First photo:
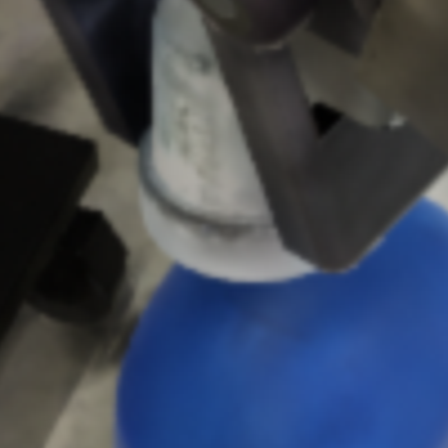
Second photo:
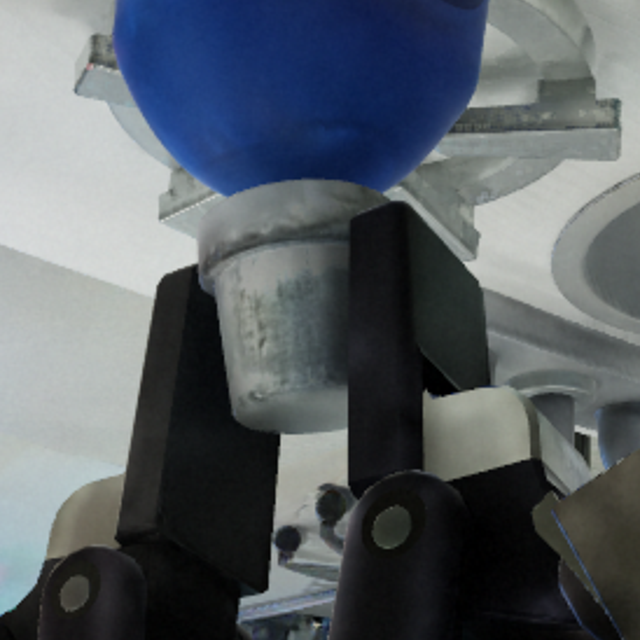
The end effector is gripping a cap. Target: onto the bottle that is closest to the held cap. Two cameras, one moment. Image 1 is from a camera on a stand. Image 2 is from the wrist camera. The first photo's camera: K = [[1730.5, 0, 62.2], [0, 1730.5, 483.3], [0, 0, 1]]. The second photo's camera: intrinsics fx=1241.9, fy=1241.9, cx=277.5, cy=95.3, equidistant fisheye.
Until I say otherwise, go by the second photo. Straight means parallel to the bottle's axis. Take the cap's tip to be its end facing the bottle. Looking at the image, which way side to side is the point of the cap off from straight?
Left
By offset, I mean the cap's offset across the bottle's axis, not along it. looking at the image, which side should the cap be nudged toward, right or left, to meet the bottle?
left
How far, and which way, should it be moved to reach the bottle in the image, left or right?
4.4 mm left
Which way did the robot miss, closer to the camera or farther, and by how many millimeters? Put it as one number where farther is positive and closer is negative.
-3.8 mm
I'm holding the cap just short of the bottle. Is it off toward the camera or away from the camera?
It's off toward the camera.
